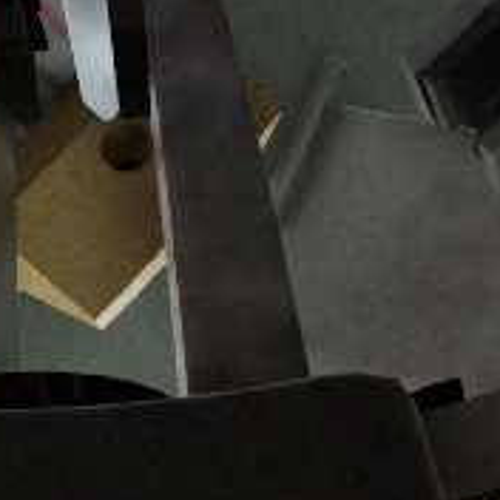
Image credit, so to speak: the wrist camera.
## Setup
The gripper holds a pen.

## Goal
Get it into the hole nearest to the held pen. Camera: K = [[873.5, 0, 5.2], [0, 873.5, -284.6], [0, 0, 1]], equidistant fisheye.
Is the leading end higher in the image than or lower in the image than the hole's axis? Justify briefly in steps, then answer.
Leading end at [107, 114], hole at [127, 147]
Gap along the axis ≈ 8.8 mm
Pushed straight in, it lands at [108, 124]
Its miss has a component of 24.3 px up in the image
Scale that way ≈ 4.3 px/mm
Offset = 24.3 / 4.3 = 5.7 mm
Final answer: Higher
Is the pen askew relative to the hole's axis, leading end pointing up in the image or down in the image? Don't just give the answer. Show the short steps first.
Leading end at [107, 114]
30 mm back along its center line: [98, 51]
If it were straight, that would be at [102, 68]
The difference has a component of 17.6 px up in the image
At about 5.11 px/mm, that's 17.6 / 5.11 = 3.4 mm
Its rear end leans asin(3.4 / 30) = 7° that way, so its leading end points down in the image
Final answer: Down
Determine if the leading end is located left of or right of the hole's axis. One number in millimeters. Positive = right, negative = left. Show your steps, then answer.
Leading end at [107, 114], hole at [127, 147]
Gap along the axis ≈ 8.8 mm
Pushed straight in, it lands at [108, 124]
Its miss has a component of 17.0 px left
Scale that way ≈ 4.62 px/mm
Offset = 17.0 / 4.62 = 3.7 mm
Final answer: -3.7
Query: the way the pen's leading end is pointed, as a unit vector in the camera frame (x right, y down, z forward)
[0.15, 0.75, 0.65]
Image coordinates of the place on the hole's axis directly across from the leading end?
[126, 137]
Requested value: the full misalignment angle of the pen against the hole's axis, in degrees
7
